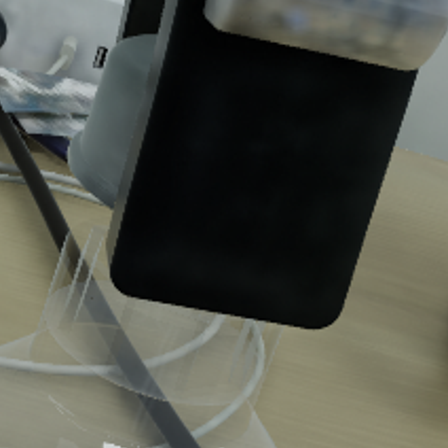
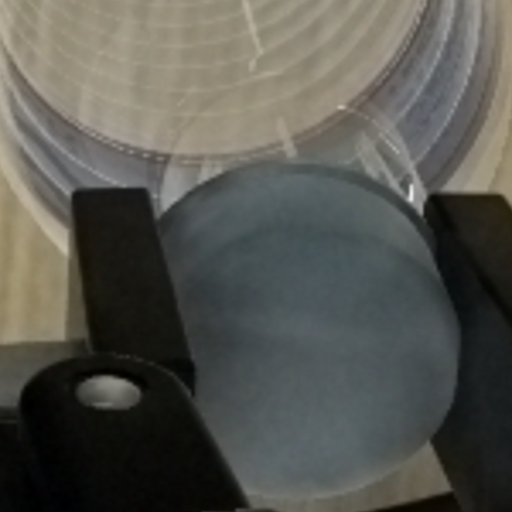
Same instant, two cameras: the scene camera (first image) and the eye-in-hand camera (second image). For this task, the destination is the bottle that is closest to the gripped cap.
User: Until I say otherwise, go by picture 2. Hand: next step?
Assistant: Shift the gripped cap 3.4 mm to the right and 2.2 mm away from the viewer. Then guide it straight on.
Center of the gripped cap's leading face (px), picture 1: x=204, y=195
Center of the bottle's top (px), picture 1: x=178, y=270
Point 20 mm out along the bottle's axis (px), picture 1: x=238, y=98
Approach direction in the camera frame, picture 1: [-0.28, 0.87, 0.40]
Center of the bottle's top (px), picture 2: x=308, y=256
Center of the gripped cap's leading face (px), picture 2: x=284, y=302
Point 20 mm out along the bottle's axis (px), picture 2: x=344, y=366
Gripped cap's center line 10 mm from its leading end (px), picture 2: x=302, y=360
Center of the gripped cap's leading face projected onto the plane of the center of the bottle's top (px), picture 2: x=268, y=247
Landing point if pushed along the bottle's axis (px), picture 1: x=173, y=284
